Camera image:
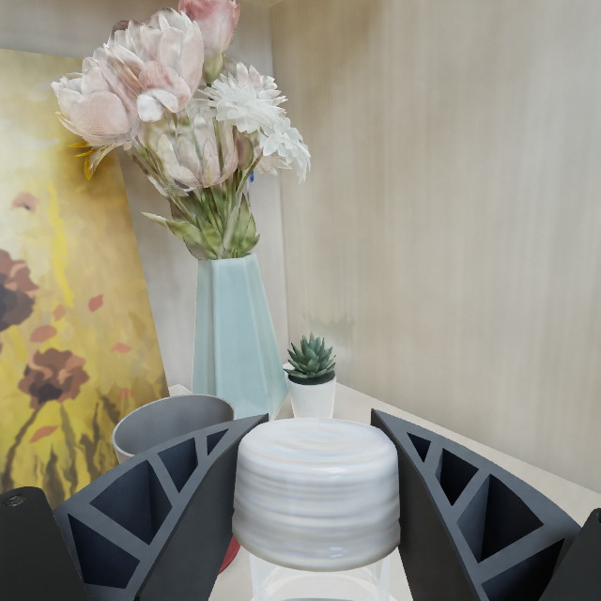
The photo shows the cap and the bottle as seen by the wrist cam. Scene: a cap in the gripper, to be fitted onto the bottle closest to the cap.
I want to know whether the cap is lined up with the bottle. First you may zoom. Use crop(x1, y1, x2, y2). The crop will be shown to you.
crop(200, 331, 470, 601)
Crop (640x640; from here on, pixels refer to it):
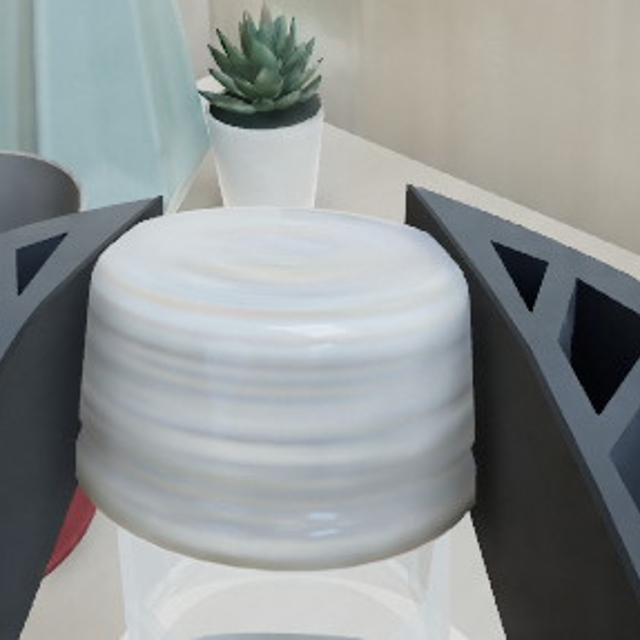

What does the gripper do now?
Tilt the cap's tail end 4° left and 16° closer to the camera, pivoting on its lower end. Move the cap 2 mm farther from the camera. Then slide it straight on.
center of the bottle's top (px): [281, 531]
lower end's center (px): [276, 453]
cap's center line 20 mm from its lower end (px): [279, 256]
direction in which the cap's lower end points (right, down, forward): [-0.02, 1.00, -0.03]
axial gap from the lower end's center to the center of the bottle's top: 12 mm
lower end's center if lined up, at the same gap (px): [276, 439]
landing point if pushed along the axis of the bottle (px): [281, 547]
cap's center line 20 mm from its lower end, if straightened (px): [267, 281]
